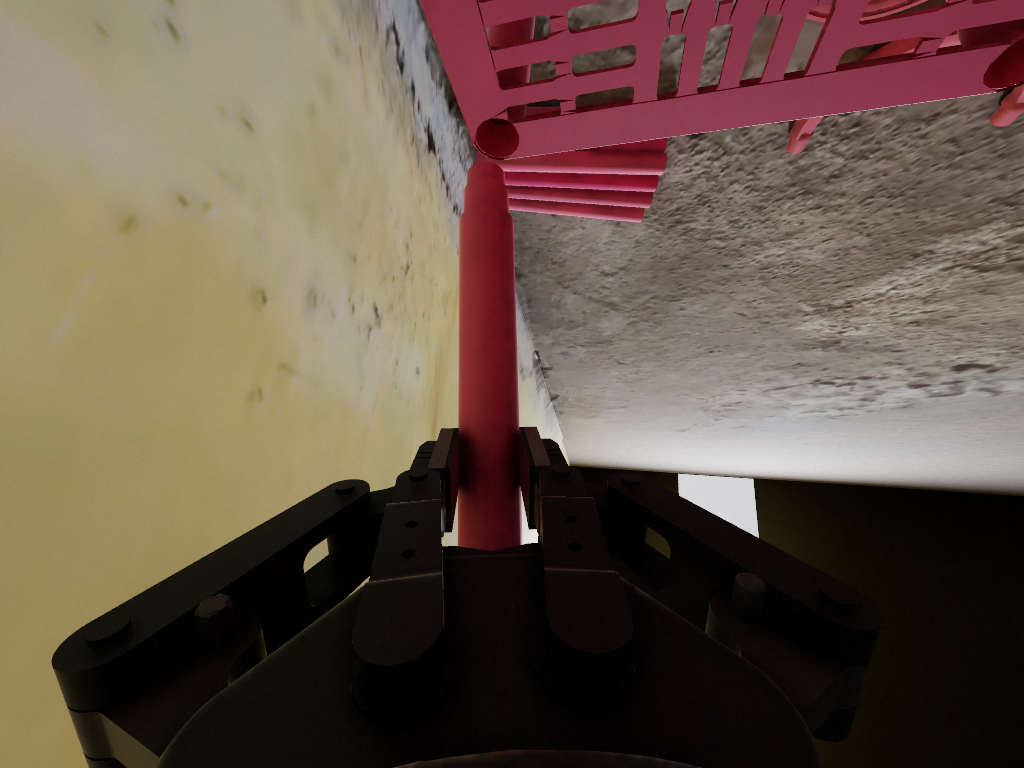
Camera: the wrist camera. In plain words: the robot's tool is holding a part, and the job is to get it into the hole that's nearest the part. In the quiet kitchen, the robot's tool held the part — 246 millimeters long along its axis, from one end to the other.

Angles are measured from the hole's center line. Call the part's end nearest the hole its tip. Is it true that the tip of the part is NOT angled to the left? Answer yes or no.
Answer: no
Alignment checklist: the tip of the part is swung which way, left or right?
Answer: left
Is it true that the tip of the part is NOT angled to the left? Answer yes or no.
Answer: no
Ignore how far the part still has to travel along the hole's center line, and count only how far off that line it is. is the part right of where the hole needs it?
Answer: no
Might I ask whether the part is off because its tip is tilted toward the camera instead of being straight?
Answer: Yes
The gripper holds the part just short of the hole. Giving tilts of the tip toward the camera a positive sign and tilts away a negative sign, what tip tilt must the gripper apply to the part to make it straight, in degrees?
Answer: -3.8°
